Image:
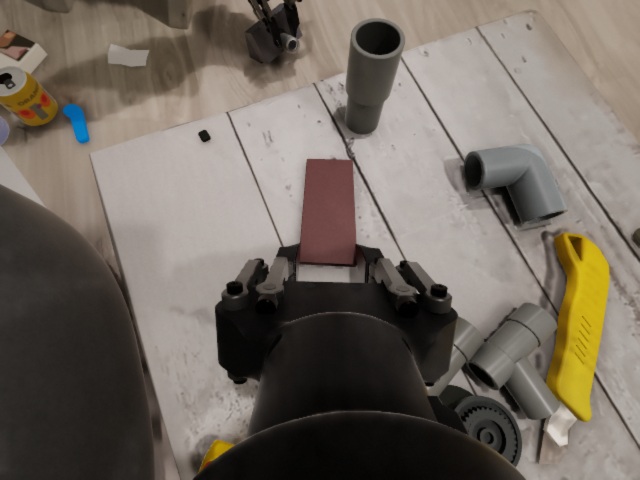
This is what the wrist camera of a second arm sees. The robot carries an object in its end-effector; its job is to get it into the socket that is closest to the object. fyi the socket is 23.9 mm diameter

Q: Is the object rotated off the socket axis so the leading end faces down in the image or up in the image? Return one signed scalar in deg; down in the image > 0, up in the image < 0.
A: -6.9

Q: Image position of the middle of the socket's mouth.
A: (280, 38)

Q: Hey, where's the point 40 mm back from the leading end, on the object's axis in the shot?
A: (292, 45)

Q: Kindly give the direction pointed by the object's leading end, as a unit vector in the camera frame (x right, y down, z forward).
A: [-0.43, -0.62, 0.66]

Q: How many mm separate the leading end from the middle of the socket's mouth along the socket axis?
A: Can't tell exactly at this size: roughly 0 to 39 mm. A closer look would help.

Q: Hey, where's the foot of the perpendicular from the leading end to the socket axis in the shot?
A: (284, 39)

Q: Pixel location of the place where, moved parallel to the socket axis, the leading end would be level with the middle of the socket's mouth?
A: (279, 39)
